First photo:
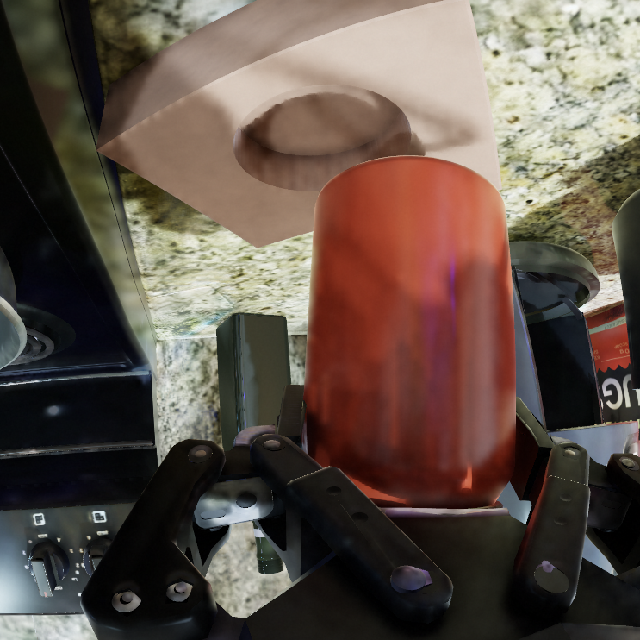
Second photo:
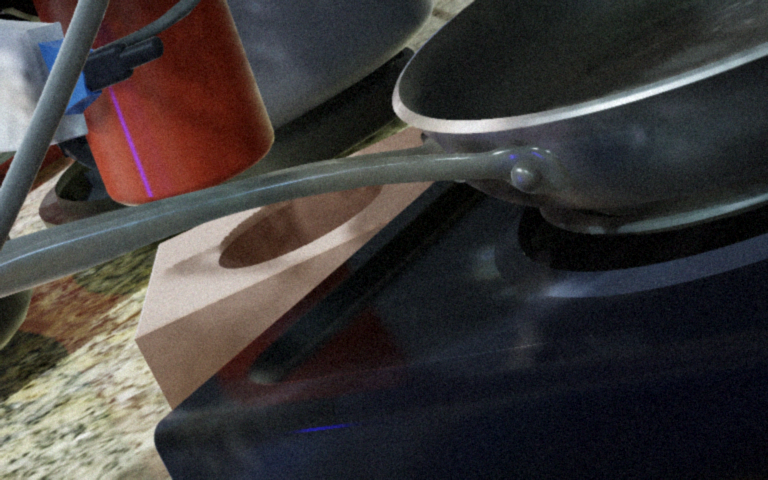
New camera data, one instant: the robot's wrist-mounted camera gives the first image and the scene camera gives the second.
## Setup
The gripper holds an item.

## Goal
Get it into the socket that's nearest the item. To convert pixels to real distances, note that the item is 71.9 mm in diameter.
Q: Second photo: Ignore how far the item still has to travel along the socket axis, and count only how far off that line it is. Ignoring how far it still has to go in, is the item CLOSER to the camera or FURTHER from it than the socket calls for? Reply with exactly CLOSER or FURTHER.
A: FURTHER
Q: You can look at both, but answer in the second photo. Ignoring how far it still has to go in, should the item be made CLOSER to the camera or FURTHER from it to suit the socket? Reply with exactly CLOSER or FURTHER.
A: CLOSER
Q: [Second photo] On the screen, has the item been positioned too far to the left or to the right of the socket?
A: It has been positioned too far to the left.
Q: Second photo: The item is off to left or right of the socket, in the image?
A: Left
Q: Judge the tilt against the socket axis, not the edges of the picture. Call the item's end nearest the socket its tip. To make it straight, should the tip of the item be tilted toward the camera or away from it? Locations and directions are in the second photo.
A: The tip should be tilted 4° toward the camera.
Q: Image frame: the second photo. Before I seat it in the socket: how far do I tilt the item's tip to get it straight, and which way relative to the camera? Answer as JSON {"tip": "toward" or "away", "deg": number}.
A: {"tip": "toward", "deg": 4}
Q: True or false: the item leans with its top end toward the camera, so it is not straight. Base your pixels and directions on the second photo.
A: True
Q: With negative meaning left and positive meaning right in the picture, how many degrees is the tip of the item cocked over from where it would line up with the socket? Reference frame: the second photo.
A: -7°
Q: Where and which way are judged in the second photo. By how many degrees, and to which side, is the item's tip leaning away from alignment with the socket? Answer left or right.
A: 7 degrees, left
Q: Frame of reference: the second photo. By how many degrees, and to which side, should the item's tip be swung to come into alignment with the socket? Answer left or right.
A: 7 degrees, right
